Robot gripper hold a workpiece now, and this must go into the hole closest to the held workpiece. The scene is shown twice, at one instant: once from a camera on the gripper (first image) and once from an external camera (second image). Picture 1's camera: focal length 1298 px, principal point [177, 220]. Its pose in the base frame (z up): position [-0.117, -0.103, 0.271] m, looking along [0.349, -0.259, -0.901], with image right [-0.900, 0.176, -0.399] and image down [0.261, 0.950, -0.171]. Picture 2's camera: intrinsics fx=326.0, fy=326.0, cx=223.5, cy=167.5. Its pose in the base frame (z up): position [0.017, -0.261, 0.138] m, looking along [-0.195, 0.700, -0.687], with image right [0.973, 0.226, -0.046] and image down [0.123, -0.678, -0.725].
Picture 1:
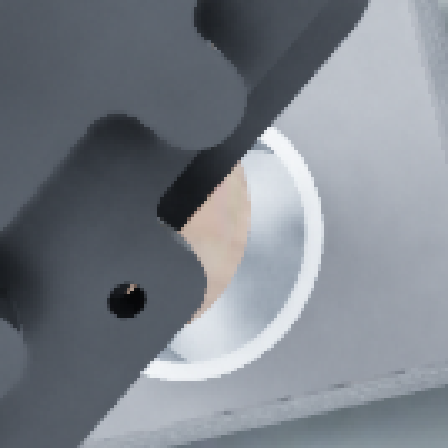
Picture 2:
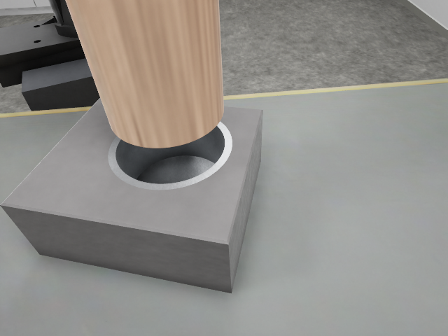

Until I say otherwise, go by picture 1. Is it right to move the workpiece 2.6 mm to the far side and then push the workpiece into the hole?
No. That move goes the wrong way. Shift the workpiece 2.6 mm to the near side. Then push it straight in.

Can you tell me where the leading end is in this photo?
[135, 219]

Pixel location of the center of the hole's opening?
[187, 240]

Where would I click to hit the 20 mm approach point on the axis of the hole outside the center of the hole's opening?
[142, 221]

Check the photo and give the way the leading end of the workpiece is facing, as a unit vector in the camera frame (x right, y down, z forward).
[0.41, 0.19, 0.89]

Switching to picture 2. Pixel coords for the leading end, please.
[167, 111]

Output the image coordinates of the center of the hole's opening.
[170, 144]

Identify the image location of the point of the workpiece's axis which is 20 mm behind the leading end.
[158, 63]

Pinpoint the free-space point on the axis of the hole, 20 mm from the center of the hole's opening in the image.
[162, 104]

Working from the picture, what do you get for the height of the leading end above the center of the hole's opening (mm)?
17.9

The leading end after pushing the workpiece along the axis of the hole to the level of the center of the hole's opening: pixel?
[174, 147]

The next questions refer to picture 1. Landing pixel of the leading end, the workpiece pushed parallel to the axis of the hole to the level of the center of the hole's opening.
[175, 236]
